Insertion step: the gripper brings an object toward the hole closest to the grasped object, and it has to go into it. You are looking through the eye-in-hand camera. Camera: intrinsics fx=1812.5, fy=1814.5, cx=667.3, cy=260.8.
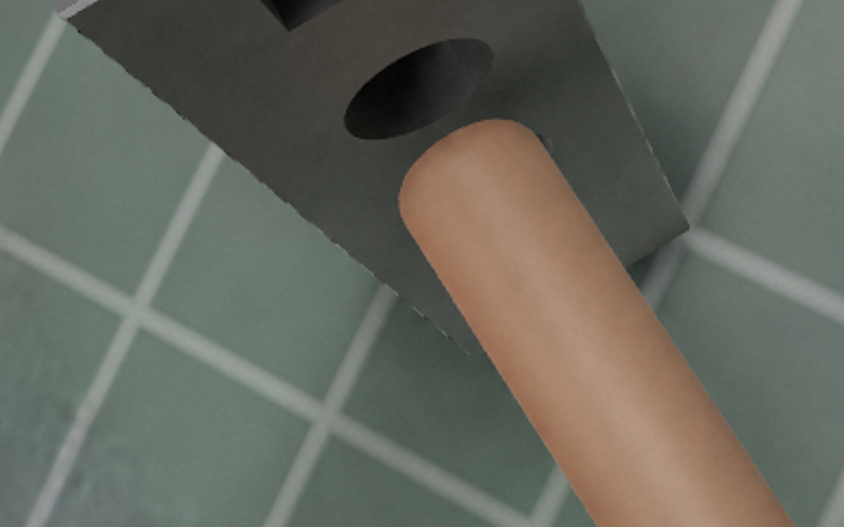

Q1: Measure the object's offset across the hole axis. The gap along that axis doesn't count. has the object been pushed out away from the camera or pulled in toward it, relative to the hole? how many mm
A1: pushed out away from the camera, 4.1 mm
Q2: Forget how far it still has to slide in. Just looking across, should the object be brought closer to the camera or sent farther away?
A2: closer
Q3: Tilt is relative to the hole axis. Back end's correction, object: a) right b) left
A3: b
